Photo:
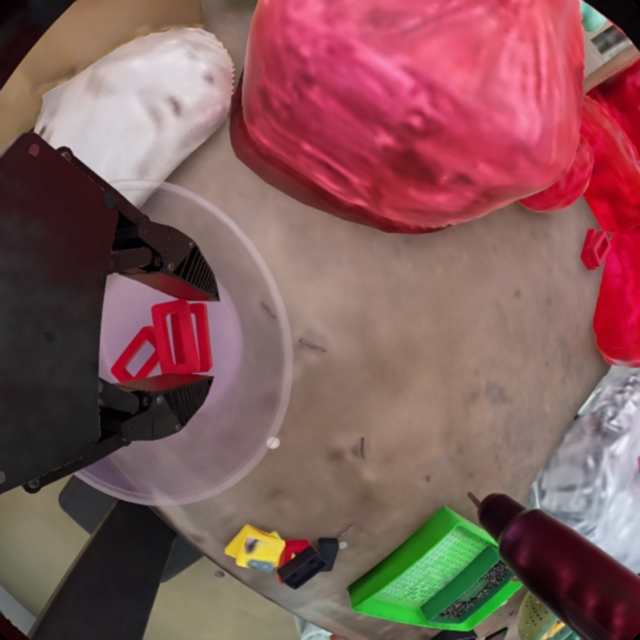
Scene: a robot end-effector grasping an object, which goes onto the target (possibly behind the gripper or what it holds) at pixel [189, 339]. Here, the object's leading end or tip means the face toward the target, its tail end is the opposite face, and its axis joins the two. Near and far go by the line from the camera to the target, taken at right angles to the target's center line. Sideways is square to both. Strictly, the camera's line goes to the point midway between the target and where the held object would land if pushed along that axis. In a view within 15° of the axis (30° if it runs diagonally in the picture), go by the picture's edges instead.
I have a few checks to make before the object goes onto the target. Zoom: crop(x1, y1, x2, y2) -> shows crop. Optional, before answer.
crop(110, 290, 230, 410)
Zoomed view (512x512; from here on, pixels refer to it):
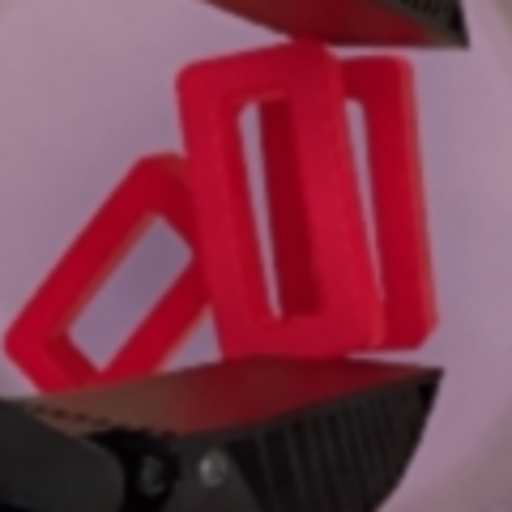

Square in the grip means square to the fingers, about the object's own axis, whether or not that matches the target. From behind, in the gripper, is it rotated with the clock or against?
against

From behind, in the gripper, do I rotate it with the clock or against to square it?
with

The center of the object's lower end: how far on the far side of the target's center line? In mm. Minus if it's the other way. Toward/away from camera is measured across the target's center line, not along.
6.1

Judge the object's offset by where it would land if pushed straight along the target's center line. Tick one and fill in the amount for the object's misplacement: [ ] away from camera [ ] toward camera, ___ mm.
Away from camera, 6.1 mm

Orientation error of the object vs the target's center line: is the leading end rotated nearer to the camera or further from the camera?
Further

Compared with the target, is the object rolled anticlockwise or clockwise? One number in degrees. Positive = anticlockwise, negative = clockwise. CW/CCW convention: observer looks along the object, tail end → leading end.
7
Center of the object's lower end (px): (288,207)
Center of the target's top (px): (337,209)
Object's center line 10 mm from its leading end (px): (269,206)
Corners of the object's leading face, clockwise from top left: (195,74), (338,44), (391,344), (246,370)
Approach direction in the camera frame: [-0.15, -0.06, 0.99]
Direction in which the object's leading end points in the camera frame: [-0.17, 0.08, 0.98]
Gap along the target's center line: 3.6 mm
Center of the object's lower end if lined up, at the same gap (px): (331,212)
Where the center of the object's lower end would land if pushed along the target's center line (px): (295,205)
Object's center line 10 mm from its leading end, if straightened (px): (268,216)
